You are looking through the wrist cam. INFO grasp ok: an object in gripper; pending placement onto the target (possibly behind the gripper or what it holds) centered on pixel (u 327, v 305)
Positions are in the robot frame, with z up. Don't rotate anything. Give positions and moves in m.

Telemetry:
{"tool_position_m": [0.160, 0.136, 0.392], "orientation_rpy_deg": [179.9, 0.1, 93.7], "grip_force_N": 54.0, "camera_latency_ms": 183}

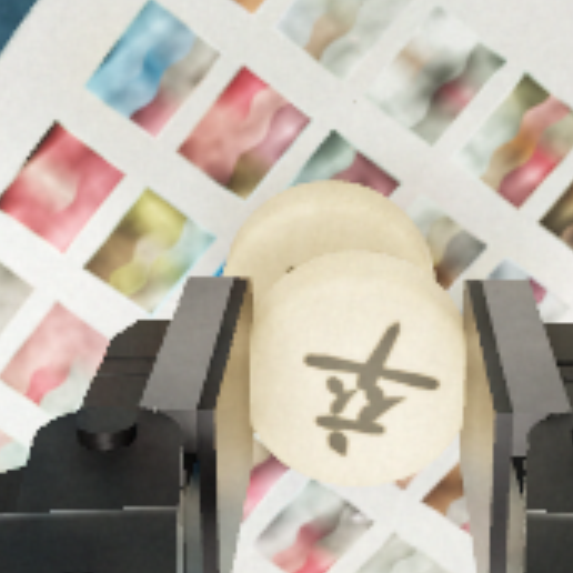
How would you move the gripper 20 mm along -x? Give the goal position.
[0.140, 0.136, 0.392]
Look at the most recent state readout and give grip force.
54.0 N
